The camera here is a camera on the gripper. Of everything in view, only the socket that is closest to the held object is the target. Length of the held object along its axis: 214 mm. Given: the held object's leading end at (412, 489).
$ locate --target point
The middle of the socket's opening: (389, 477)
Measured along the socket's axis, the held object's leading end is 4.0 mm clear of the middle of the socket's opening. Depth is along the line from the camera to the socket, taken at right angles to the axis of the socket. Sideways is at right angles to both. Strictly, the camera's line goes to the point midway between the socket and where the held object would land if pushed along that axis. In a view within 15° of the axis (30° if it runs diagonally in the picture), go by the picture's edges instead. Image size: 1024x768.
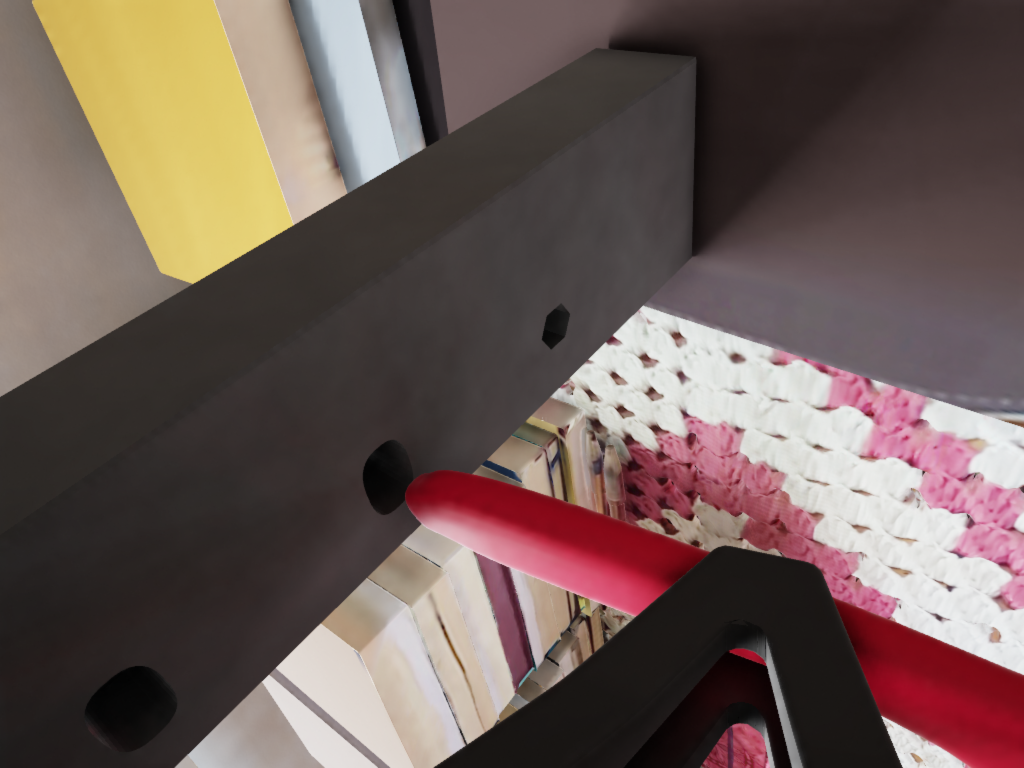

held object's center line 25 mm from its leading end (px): (513, 528)
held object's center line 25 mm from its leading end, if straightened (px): (508, 545)
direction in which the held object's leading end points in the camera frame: [-0.81, -0.20, 0.55]
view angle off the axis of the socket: 52°
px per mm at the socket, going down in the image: 5.1
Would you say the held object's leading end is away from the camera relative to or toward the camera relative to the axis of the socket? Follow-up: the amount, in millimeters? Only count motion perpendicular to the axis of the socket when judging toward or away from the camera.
3 mm away
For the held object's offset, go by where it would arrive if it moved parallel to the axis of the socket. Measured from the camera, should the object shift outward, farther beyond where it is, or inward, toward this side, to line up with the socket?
Inward
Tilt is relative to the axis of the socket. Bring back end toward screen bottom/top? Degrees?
Toward screen bottom, 7°
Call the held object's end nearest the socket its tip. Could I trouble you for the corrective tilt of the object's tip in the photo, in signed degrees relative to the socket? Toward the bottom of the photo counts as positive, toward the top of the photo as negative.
-7°
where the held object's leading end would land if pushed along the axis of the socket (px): (399, 482)
